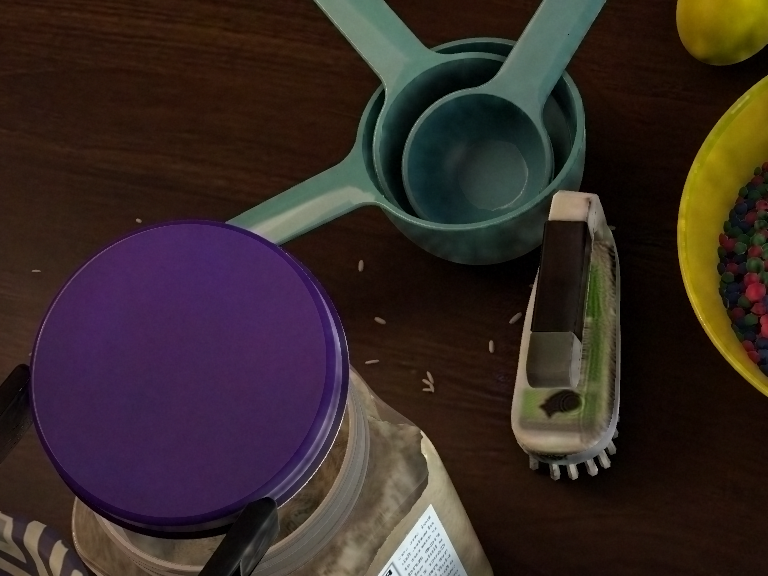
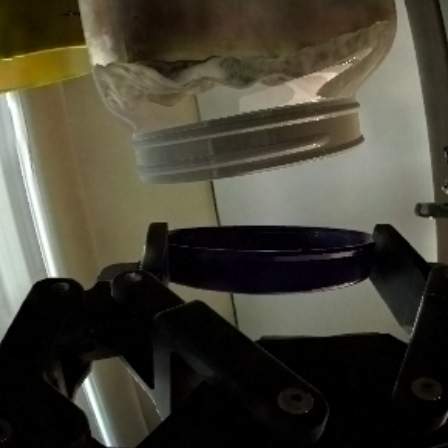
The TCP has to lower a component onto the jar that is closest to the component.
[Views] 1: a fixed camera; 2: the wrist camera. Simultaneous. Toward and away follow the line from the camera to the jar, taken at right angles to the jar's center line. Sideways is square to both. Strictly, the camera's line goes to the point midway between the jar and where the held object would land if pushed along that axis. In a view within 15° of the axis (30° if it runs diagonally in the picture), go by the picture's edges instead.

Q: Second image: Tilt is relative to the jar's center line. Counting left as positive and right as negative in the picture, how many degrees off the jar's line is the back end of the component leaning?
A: 9°
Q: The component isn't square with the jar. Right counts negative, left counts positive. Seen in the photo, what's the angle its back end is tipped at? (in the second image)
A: 9°
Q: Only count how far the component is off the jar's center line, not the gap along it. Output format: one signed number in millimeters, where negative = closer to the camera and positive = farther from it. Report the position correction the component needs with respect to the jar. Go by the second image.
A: -4.3
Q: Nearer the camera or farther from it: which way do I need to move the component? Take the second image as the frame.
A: Nearer the camera.
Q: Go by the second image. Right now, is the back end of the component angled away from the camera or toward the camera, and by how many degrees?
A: Toward the camera, 10 degrees
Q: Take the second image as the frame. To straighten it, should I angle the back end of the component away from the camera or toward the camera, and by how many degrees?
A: Away from the camera, 10 degrees
